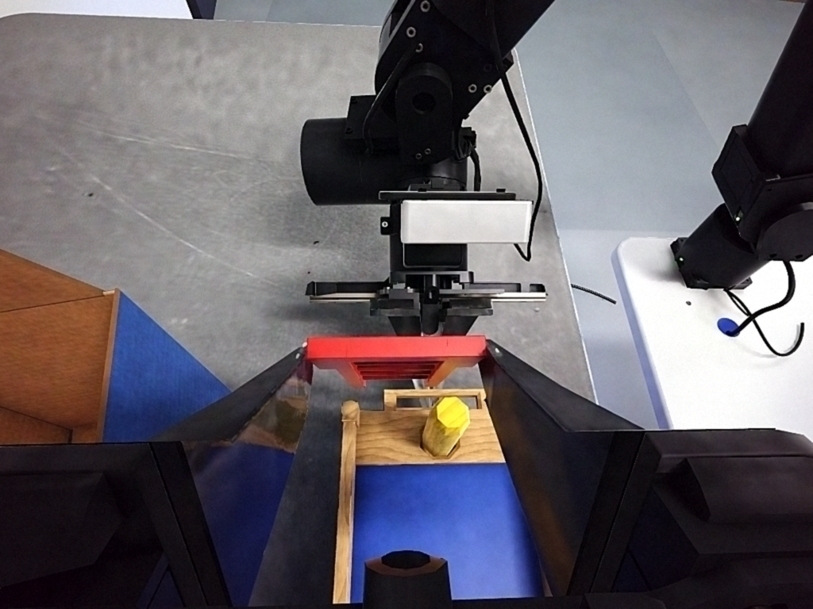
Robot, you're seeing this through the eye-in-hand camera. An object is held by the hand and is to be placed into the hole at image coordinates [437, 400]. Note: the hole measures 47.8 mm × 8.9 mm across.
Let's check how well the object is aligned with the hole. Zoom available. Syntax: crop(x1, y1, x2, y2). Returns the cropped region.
crop(230, 190, 500, 460)
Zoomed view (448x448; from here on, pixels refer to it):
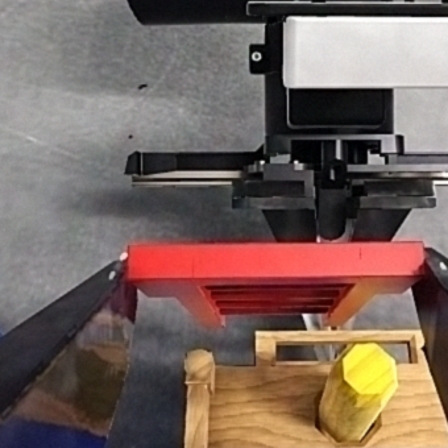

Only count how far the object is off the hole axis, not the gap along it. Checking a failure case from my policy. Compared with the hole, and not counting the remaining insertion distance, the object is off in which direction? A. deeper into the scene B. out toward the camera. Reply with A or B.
A

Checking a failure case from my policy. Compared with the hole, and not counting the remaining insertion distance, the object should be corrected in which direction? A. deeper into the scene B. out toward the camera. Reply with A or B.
B

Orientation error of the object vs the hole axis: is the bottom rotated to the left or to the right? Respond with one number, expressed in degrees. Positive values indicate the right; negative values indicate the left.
-2

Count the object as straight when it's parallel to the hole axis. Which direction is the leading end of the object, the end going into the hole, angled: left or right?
left

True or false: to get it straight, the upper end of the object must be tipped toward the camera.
False
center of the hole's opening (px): (344, 349)
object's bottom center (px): (273, 318)
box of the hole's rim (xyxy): [271, 334, 415, 365]
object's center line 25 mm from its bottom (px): (273, 309)
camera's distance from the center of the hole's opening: 24.0 cm
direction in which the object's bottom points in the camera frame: [-0.04, 0.30, 0.95]
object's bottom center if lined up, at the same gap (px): (347, 340)
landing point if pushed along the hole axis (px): (272, 328)
